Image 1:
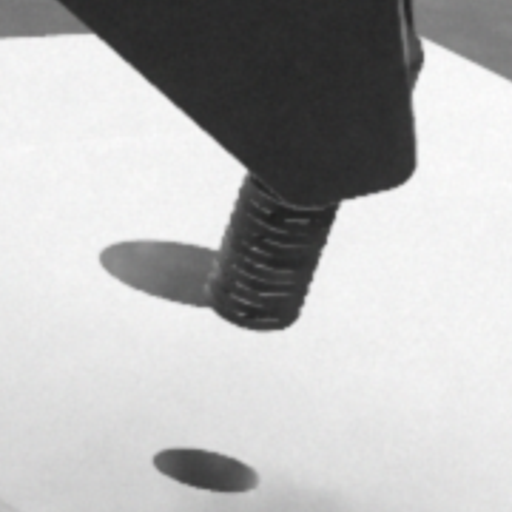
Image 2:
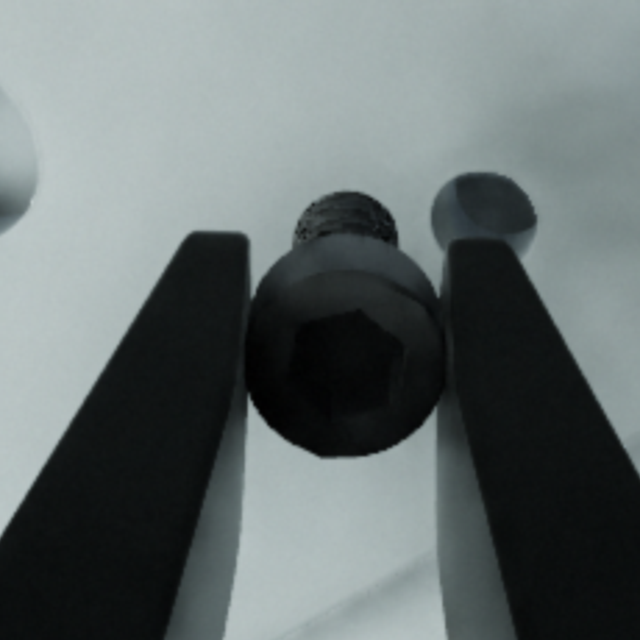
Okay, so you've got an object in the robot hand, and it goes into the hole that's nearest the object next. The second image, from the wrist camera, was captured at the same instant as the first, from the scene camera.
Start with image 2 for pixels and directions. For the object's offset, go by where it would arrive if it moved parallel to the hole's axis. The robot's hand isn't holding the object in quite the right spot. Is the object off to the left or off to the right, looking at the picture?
It's off to the left.
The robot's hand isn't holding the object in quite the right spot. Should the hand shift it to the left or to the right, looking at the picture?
It should shift it to the right.
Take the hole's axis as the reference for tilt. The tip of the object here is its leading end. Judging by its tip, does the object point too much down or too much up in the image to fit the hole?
down
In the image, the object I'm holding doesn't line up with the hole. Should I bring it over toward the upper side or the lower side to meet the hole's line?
lower
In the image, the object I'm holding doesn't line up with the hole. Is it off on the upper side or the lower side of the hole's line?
upper
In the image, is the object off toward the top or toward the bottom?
Top
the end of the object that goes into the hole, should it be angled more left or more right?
right
